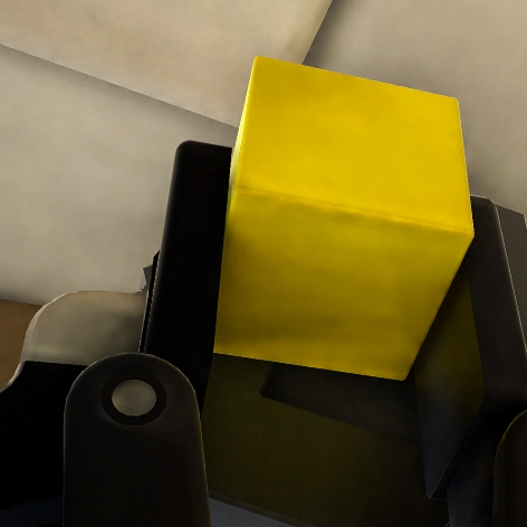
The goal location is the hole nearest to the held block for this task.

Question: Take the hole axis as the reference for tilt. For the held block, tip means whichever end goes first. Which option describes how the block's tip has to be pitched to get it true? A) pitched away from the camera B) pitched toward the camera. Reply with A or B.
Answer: B
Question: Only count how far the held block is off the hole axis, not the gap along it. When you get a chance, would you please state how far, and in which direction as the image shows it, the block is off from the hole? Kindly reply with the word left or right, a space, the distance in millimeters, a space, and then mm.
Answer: left 14.7 mm
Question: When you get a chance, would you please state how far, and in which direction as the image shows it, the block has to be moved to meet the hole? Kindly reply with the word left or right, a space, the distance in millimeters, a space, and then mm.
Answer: right 14.7 mm
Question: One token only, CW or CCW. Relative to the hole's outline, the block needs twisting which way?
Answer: CW
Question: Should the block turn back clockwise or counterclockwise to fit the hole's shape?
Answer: clockwise
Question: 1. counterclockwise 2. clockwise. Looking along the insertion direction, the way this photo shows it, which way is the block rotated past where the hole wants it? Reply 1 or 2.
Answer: 1
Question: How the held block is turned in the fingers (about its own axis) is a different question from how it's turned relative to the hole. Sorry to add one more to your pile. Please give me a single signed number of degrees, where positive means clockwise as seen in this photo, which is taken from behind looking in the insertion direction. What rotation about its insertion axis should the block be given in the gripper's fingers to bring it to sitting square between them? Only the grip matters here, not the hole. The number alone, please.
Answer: -3
